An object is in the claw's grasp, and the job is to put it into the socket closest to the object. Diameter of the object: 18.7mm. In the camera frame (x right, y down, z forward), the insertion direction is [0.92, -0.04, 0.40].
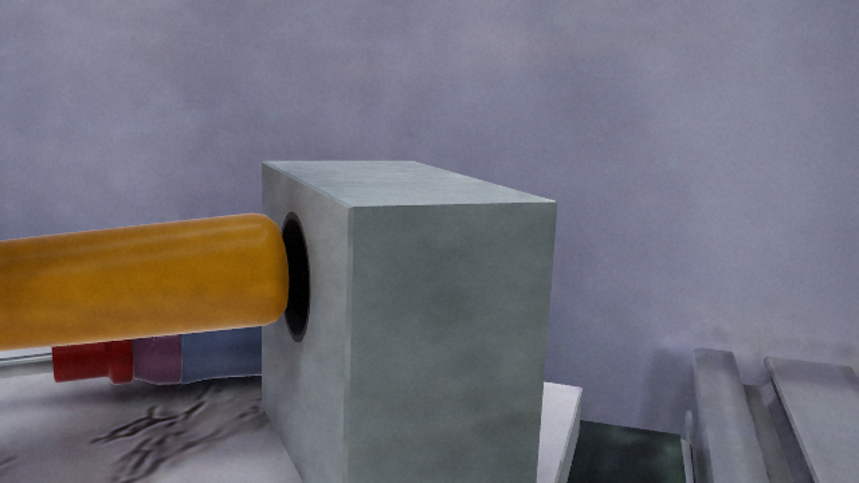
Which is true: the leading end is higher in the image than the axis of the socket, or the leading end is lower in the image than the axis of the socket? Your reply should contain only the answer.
Higher
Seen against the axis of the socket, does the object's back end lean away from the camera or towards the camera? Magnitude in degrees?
2.4° away
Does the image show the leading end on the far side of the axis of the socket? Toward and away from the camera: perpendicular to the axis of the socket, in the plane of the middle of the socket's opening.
No
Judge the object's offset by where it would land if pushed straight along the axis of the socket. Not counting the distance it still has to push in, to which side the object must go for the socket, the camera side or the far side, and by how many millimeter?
To the far side, 3.0 mm.
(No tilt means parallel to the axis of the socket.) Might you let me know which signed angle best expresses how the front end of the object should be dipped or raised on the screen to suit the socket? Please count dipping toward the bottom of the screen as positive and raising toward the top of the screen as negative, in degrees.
+2.9°
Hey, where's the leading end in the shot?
(281, 266)
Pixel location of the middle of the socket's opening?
(293, 276)
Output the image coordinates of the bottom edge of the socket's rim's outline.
(296, 336)
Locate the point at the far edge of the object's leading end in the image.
(273, 267)
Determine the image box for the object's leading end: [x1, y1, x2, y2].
[272, 217, 292, 316]
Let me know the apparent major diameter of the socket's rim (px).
118
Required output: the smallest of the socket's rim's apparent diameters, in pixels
28
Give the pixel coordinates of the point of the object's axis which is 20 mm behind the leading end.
(155, 279)
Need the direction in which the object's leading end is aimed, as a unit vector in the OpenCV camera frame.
[0.93, -0.09, 0.36]
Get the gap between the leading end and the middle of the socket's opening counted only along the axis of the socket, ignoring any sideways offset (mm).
2.6
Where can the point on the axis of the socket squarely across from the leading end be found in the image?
(278, 277)
